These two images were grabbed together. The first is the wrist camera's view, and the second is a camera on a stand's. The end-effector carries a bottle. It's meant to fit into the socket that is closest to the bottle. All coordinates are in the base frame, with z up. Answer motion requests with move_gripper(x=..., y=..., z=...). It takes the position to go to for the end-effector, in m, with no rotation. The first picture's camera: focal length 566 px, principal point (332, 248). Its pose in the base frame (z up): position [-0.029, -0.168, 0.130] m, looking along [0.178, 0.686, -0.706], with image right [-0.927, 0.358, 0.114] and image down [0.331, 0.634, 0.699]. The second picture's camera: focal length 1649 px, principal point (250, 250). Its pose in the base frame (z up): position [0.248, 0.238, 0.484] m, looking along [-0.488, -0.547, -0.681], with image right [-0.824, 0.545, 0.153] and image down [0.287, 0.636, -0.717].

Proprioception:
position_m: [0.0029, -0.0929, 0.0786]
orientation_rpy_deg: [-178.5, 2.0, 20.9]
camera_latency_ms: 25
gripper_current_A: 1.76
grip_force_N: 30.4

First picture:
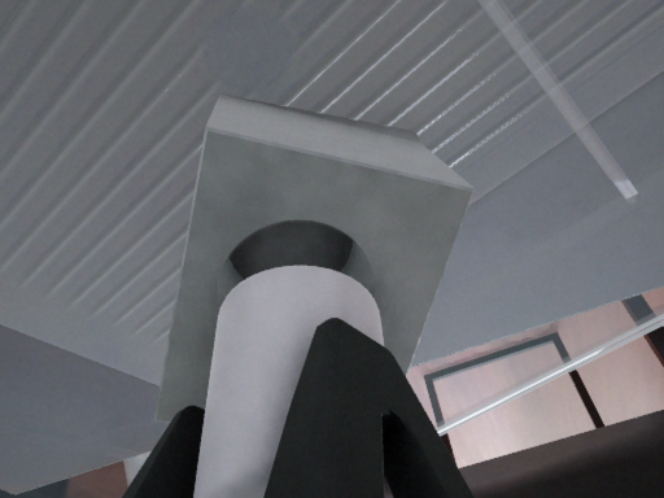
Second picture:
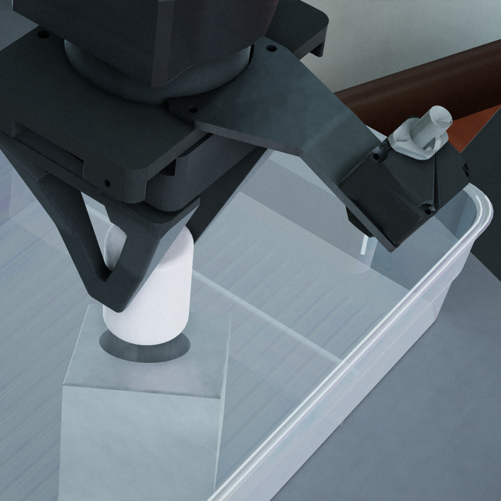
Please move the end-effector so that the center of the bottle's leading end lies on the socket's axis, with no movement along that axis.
move_gripper(x=0.0028, y=-0.0927, z=0.0787)
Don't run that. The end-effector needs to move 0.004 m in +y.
move_gripper(x=0.0029, y=-0.0889, z=0.0786)
